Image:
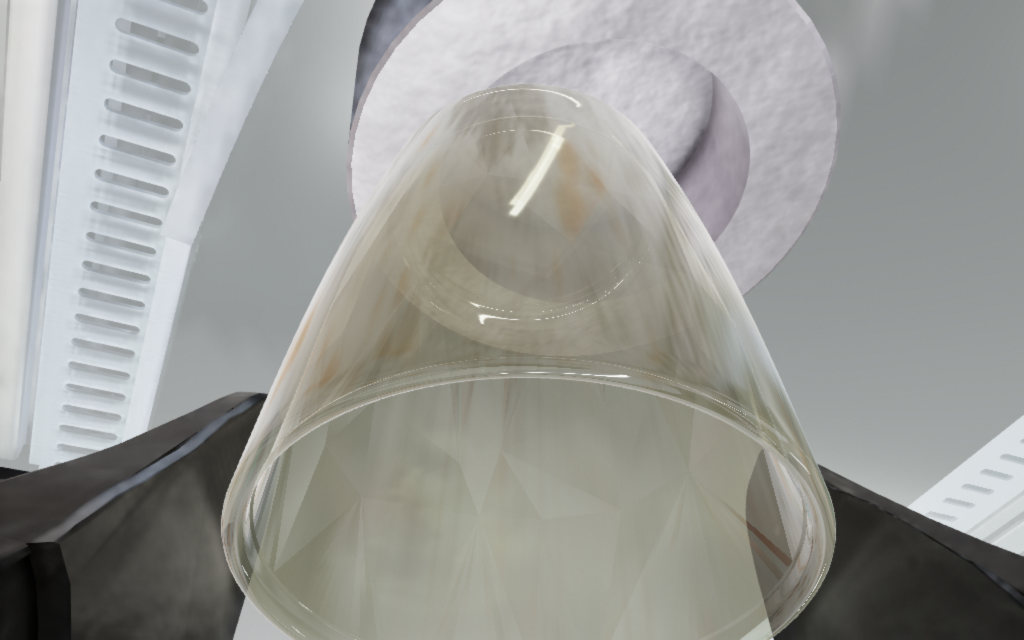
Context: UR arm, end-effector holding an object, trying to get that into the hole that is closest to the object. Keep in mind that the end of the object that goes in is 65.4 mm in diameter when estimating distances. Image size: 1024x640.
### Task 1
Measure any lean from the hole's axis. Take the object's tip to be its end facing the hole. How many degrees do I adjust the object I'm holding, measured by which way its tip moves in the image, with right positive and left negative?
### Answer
-5°
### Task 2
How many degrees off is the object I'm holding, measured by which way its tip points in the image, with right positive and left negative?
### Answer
5°
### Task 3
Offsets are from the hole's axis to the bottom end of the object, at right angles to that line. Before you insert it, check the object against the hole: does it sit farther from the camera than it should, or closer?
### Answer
Closer
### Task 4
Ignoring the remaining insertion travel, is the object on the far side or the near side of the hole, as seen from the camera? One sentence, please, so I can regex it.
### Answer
It is on the near side.
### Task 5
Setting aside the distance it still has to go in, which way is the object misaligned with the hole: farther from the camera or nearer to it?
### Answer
Nearer
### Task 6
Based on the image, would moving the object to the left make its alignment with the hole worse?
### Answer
Yes
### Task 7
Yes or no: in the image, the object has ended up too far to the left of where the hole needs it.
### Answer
Yes
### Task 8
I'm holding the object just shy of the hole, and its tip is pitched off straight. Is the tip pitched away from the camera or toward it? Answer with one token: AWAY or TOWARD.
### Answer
AWAY
